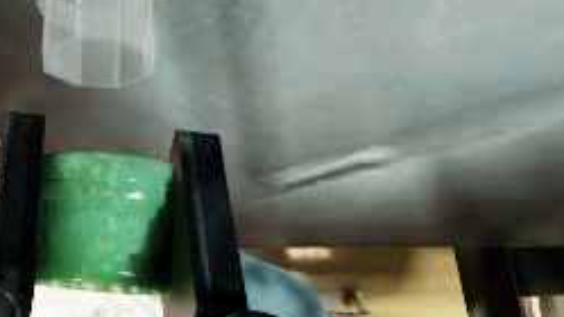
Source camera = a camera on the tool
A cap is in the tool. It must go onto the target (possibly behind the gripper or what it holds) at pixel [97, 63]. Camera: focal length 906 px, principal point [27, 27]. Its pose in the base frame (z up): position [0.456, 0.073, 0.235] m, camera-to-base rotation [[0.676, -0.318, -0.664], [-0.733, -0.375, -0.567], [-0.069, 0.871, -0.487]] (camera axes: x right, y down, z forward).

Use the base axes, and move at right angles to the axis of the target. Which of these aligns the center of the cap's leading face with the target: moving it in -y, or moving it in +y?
+y
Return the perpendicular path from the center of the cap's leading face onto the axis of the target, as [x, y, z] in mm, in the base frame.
[0.4, 2.8, 0.0]
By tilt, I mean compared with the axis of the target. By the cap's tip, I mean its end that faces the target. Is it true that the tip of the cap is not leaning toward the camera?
No
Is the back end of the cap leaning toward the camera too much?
No
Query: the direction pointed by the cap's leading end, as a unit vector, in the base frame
[0.14, 0.11, -0.98]
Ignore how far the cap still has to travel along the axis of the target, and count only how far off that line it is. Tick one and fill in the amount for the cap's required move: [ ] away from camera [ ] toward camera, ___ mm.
Toward camera, 2.3 mm
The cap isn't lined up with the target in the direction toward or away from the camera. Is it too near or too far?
Too far
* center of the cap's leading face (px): [104, 166]
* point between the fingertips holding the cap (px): [103, 159]
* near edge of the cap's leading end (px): [104, 151]
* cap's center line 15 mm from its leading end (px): [99, 258]
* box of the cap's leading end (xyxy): [29, 150, 179, 180]
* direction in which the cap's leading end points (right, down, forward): [0.08, -0.94, 0.32]
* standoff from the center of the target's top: 18.3 mm
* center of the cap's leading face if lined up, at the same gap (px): [94, 161]
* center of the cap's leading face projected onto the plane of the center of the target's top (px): [106, 69]
